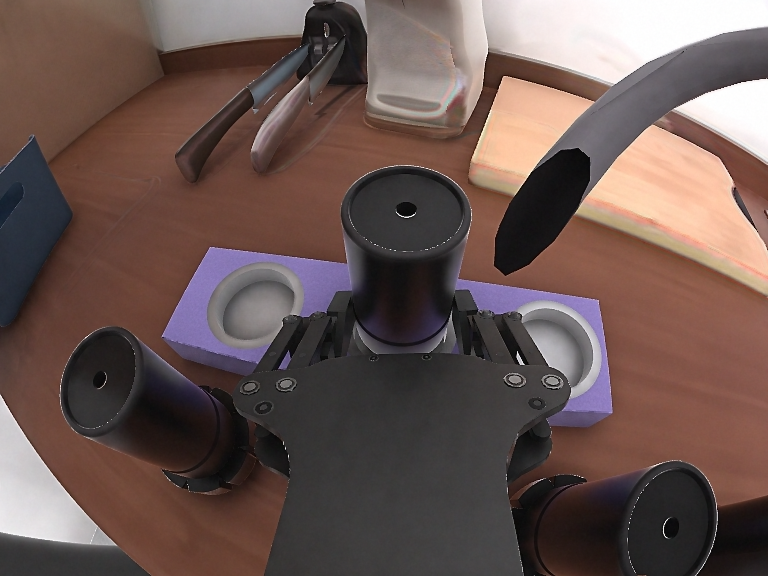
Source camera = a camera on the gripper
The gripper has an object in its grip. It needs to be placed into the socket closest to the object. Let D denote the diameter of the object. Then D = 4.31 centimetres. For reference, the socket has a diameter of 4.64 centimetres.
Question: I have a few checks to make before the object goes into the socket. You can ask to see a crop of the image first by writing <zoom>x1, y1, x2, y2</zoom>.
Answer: <zoom>240, 80, 560, 400</zoom>
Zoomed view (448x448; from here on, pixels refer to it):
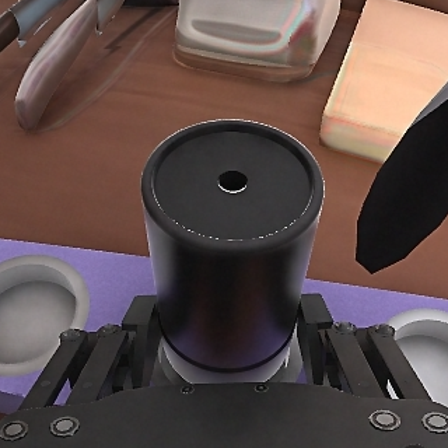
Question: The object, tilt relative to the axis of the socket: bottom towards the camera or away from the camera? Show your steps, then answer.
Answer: If it were straight, the object would be seen about 31° from end-on
It's seen about 27° from end-on
Its rear end leans 31 - 27 = 4° towards the camera, so its bottom points away from the camera
Final answer: Away
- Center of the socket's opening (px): (223, 344)
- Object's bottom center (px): (226, 334)
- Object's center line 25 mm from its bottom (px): (227, 296)
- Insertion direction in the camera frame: [0.02, 0.58, 0.81]
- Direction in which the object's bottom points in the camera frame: [0.02, 0.52, 0.85]
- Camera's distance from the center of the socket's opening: 17.4 cm
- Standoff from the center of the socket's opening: 7.1 mm
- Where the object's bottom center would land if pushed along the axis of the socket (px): (225, 344)
